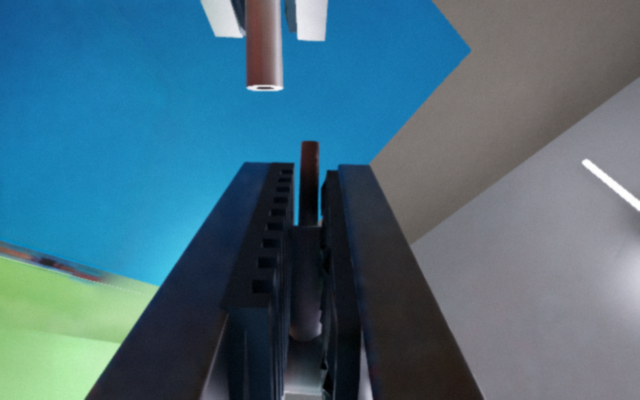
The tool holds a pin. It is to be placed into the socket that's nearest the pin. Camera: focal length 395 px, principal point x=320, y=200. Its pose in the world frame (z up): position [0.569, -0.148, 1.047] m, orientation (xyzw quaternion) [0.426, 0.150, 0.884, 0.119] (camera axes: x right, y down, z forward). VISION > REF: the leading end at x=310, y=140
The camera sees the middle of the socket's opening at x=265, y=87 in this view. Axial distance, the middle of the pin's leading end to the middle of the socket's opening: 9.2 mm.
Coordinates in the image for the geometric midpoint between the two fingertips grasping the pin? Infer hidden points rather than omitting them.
x=306, y=224
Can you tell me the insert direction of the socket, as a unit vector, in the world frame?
[0.00, 0.92, -0.39]
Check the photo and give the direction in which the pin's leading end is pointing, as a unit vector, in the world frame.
[0.09, 0.94, -0.33]
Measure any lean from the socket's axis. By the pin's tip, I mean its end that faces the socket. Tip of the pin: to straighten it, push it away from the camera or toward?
Toward
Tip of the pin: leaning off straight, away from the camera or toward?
Away
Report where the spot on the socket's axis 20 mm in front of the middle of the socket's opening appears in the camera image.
x=262, y=200
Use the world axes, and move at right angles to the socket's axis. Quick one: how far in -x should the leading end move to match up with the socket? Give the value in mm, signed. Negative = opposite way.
-6.4
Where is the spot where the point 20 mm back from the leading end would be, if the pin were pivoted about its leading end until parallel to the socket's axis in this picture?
x=306, y=253
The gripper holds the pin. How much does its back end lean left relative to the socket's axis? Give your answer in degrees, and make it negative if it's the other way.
0.1
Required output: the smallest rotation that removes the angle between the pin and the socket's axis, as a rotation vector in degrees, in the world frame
[-4, 2, 5]
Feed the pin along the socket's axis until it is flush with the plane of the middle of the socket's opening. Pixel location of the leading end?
x=312, y=87
